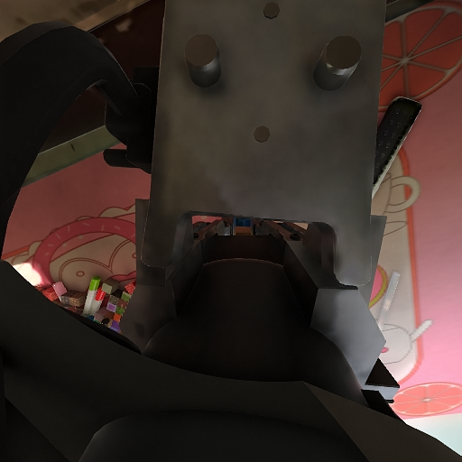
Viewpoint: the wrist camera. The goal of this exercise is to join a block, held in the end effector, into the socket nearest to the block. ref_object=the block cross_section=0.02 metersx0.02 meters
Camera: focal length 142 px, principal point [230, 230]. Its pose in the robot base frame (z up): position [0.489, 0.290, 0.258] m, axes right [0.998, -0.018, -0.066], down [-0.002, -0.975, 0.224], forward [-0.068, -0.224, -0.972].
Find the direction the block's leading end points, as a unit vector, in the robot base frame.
[-0.01, -1.00, -0.02]

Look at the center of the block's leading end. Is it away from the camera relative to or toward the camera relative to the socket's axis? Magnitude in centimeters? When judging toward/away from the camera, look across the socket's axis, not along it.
Unclear from this view: somewhere between 1.7 cm toward and 0.5 cm away. A closer look or another angle would help.

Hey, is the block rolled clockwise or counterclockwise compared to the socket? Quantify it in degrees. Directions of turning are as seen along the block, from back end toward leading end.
Can't tell exactly from this view: probably between 35 deg clockwise and 5 deg clockwise. A closer look or another angle would help.

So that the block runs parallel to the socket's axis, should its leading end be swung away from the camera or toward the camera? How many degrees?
1 deg toward

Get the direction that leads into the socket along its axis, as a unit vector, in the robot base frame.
[0.00, -1.00, 0.00]

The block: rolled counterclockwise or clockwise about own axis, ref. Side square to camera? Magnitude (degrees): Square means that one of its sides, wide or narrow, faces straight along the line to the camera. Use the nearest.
Can't tell exactly from this view: probably between 38 deg clockwise and 8 deg clockwise. A closer look or another angle would help.

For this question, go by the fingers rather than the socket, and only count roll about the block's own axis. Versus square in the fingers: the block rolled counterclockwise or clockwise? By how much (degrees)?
Hard to tell from this view: probably between 27 deg clockwise and 3 deg counterclockwise. I'd look again from closer, or from another side.

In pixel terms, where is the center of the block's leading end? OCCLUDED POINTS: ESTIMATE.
[244, 225]

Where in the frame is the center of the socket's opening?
[243, 234]

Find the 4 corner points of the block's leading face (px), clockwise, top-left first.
[234, 226], [239, 223], [253, 224], [249, 227]

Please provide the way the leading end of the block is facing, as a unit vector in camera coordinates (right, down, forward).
[0.01, 0.97, 0.24]

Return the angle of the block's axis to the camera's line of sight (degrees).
78

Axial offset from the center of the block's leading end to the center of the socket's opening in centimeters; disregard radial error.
1.4 cm

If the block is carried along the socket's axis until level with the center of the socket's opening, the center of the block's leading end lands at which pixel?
[244, 235]

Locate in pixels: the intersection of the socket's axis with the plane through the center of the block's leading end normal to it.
[243, 224]
